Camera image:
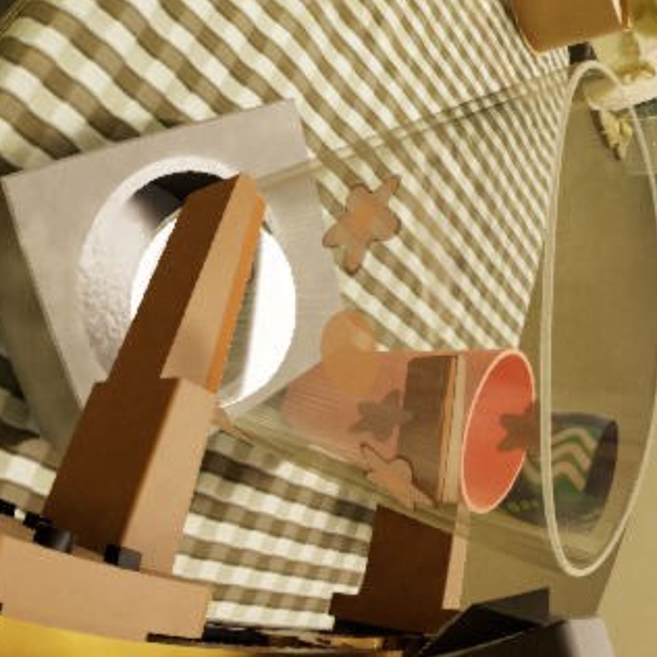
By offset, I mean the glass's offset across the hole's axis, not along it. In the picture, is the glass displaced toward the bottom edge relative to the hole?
Yes
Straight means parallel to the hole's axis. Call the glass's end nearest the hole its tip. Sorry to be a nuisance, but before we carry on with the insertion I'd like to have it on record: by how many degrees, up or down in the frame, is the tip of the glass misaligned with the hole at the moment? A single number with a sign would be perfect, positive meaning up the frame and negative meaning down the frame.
-3°
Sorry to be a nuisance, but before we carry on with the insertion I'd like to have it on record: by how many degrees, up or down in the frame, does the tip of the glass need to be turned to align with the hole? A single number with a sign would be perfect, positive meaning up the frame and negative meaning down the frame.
+3°
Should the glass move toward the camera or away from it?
away
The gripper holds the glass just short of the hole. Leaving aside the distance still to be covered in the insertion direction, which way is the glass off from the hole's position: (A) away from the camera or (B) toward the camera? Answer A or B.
B
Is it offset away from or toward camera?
Toward
